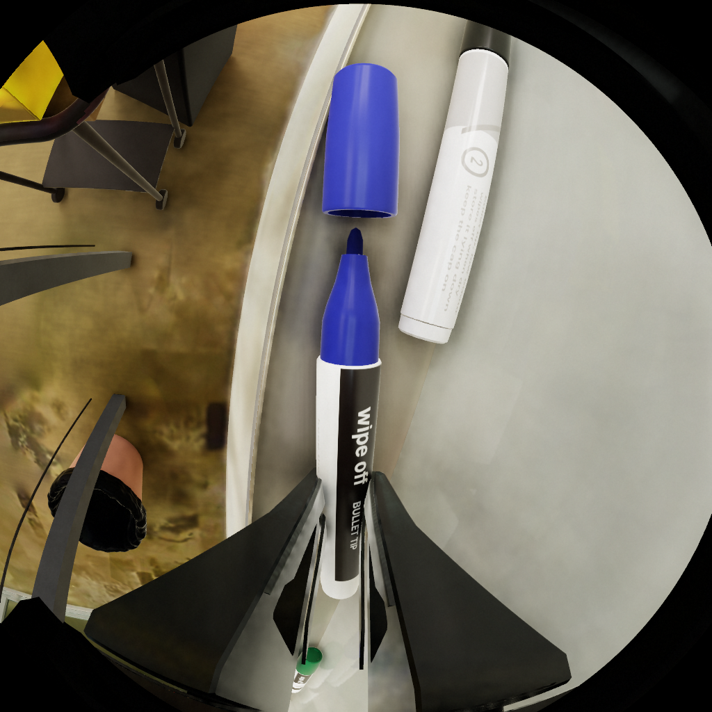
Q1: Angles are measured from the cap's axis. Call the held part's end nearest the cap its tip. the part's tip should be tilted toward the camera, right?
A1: yes
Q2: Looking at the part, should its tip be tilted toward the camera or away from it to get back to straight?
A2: toward
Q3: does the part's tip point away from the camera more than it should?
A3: yes
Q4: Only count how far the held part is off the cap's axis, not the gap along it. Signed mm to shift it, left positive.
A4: -1 mm
